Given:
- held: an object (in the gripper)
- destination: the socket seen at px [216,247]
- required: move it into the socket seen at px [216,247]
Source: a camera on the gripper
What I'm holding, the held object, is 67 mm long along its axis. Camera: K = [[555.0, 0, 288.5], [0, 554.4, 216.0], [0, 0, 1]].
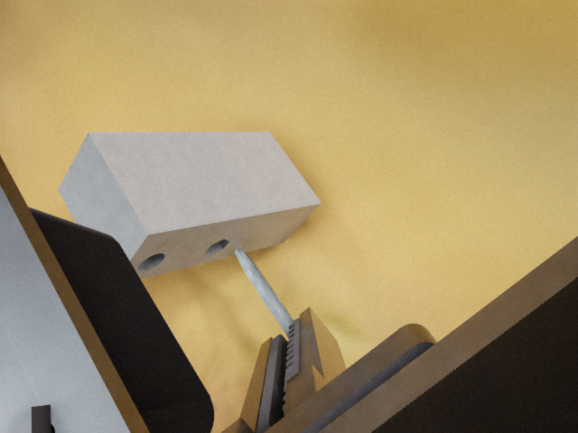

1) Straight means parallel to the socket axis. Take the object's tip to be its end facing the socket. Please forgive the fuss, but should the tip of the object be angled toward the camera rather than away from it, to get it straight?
Yes
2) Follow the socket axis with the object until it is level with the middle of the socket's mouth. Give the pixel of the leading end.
x=235, y=246
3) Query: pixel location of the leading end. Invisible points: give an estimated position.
x=237, y=250
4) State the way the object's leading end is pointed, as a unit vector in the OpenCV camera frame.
[-0.55, -0.74, 0.39]
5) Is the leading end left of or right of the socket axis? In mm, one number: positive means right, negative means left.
+5
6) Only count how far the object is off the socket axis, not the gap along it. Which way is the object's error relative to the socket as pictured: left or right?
Right
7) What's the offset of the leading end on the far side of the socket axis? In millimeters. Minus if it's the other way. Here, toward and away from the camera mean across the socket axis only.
+8
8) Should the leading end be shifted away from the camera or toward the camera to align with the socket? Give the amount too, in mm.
8 mm toward
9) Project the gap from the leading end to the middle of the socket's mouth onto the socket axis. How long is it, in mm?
2 mm
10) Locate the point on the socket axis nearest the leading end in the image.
x=219, y=251
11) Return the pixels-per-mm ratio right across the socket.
3.5
